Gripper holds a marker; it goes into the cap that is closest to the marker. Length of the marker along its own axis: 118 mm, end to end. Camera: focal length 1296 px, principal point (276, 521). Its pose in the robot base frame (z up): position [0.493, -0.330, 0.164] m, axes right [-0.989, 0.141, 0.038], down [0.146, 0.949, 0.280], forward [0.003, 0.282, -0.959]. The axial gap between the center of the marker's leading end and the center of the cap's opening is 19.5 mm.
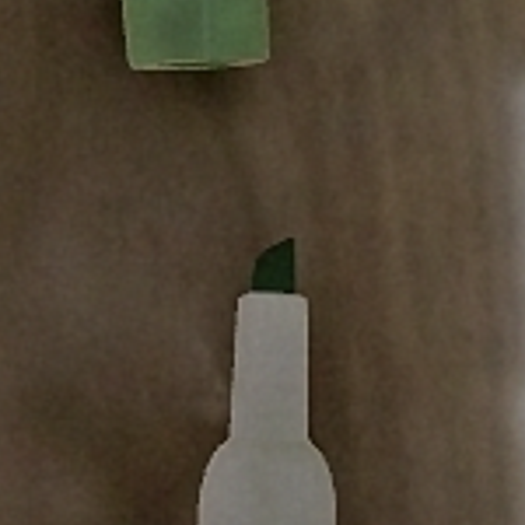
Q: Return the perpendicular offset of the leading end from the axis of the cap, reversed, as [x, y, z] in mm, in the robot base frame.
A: [8.2, -0.7, -2.5]
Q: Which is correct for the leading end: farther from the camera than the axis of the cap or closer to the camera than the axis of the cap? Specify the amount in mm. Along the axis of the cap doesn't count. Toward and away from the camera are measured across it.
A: Can't tell exactly from this view: probably between 9.0 mm closer and 15.0 mm farther. A closer look or another angle would help.
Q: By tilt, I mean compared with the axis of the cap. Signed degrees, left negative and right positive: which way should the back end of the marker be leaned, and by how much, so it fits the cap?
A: +5°
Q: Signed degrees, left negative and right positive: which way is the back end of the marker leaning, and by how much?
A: -5°
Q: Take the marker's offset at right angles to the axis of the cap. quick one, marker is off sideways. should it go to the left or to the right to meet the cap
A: to the left
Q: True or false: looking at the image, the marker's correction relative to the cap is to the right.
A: False
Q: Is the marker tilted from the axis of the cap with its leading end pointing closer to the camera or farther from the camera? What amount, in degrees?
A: farther, 10 deg
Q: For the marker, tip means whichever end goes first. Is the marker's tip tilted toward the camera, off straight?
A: No.
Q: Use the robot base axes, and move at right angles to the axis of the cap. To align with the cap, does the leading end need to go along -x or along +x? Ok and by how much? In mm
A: +x, 8.2 mm
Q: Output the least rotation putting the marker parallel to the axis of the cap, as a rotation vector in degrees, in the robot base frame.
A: [-10, 1, 5]
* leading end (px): (281, 238)
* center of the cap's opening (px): (198, 64)
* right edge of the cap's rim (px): (241, 62)
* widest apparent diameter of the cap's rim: 85 px
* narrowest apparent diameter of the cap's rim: 6 px
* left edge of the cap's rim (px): (156, 66)
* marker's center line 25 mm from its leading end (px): (275, 455)
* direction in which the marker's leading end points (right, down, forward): [0.03, -1.00, -0.10]
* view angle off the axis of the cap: 86 deg
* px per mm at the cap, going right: 8.9
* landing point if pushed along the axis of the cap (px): (272, 59)
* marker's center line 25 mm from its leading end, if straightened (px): (292, 450)
